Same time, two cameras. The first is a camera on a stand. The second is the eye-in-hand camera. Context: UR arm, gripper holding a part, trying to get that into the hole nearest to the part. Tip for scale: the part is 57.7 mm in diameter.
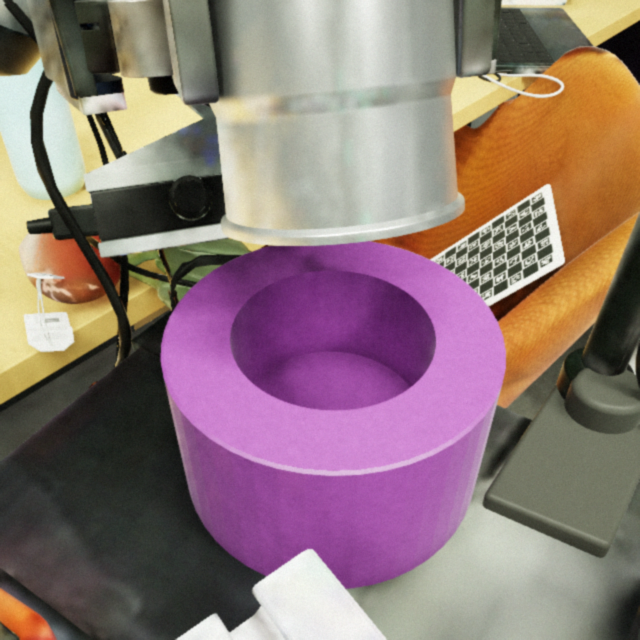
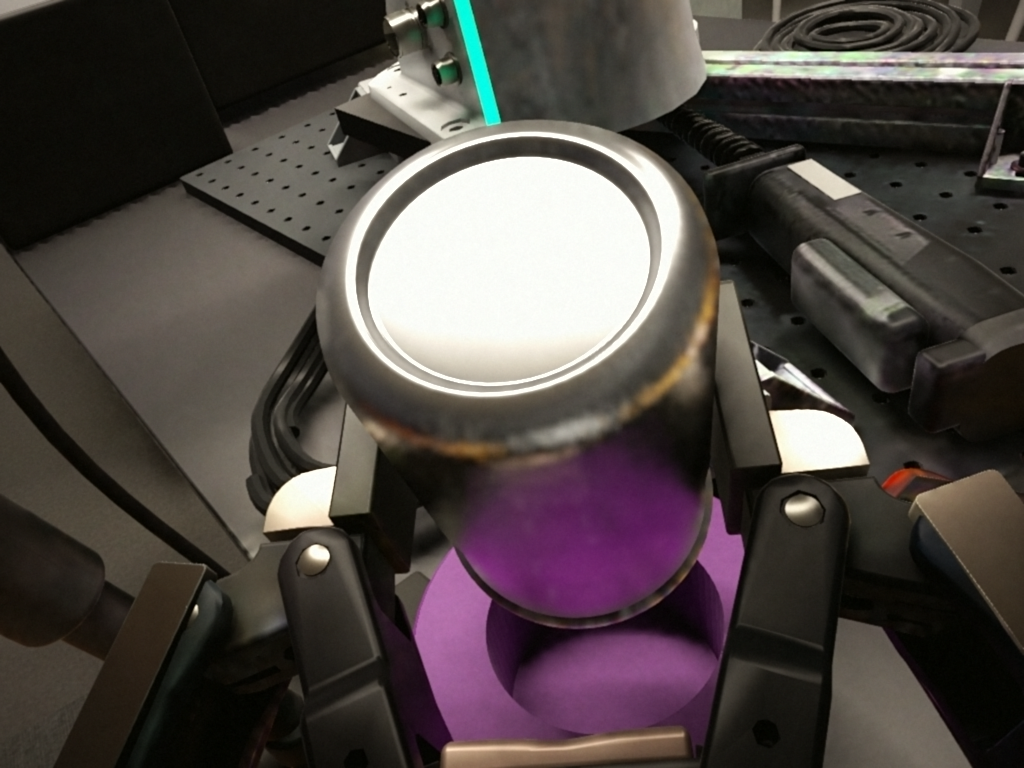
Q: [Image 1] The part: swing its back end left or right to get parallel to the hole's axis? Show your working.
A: Bottom at [341, 214]
30 mm back along its center line: [330, 82]
If it were straight, that would be at [345, 91]
The difference has a component of 15.1 px left
At about 4.61 px/mm, that's 15.1 / 4.61 = 3.3 mm
Its back end leans asin(3.3 / 30) = 6° that way, so its bottom points right
=> right

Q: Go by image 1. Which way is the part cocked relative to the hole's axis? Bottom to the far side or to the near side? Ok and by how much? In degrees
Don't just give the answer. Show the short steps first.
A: If it were straight, the part would be seen about 58° from end-on
It's seen about 78° from end-on
Its back end leans 78 - 58 = 20° to the far side, so its bottom points to the near side
=> 20° to the near side

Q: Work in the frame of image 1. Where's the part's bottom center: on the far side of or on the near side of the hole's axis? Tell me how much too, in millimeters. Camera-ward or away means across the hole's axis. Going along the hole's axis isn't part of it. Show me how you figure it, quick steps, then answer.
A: Image 1: bottom at [341, 214], hole at [332, 332]
Image 2: bottom at [575, 492], hole at [601, 617]
Let g be the gap along the axis, d the offset away from image 1's camera, and s the offset to the right in image 1
s ≈ 1.7 mm
In image 1 it looks 28.3 mm out along the axis: 0.74 g + 0.67 d = 28.3
In image 2 it looks 26.5 mm out along the axis: 0.56 g - 0.76 d + 0.33 s = 26.5
Solving: g = 41.5 mm, d = -3.6 mm
=> 3.6 mm to the near side

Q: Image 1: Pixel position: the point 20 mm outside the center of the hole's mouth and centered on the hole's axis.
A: [333, 276]

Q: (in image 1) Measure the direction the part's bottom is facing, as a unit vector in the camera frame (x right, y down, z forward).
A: [0.10, 0.93, 0.35]

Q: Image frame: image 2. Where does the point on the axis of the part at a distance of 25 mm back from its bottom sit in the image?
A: [561, 445]

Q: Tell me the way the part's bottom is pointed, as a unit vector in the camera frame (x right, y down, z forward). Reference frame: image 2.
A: [0.18, 0.47, 0.86]

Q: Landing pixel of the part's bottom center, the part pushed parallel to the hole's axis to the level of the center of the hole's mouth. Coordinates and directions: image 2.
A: [598, 603]

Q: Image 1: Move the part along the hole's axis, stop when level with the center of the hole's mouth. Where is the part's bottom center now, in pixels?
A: [338, 341]
